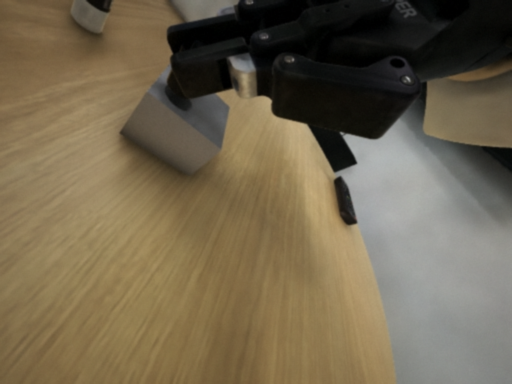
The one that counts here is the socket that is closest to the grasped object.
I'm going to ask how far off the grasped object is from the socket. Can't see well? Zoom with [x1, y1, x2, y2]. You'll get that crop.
[100, 40, 200, 140]
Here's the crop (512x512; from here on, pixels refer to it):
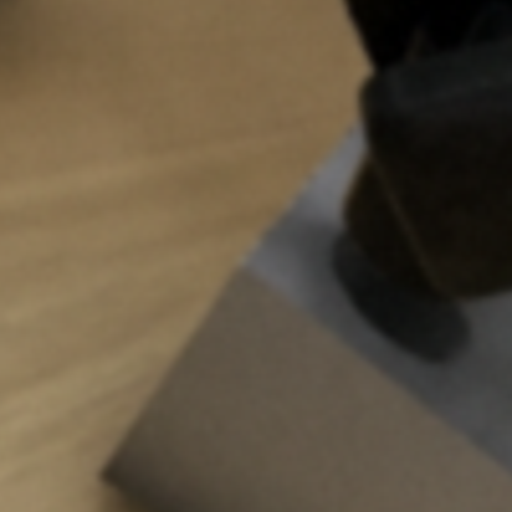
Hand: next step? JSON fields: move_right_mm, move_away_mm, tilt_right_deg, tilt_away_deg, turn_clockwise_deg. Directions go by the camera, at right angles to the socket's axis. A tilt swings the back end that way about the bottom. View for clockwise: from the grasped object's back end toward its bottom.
{"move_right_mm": 2.9, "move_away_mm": 2.8, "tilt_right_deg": 5, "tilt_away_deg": 3, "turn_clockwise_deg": 0}
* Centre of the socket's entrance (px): (405, 299)
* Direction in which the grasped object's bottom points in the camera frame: [-0.68, 0.43, 0.60]
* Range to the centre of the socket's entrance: 14.7 cm
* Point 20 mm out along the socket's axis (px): (500, 183)
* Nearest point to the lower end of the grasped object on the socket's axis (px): (438, 258)
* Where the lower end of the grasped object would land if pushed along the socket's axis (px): (377, 290)
